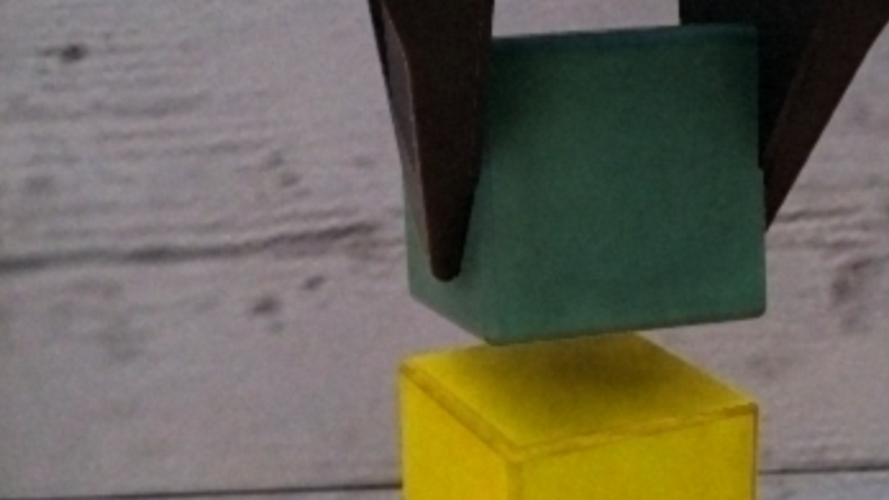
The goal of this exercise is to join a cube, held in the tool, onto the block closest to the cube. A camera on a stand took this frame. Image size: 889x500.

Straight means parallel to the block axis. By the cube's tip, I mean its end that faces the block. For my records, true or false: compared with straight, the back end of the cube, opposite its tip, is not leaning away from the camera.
False
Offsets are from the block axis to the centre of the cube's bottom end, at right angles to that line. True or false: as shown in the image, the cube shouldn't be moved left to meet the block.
False
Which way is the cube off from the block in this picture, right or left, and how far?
Right, 1 mm
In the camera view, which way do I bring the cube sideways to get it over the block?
To the left
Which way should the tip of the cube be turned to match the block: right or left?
Left
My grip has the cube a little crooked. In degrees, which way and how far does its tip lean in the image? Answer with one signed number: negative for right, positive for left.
-1.9°
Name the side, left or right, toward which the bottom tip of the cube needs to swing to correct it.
left
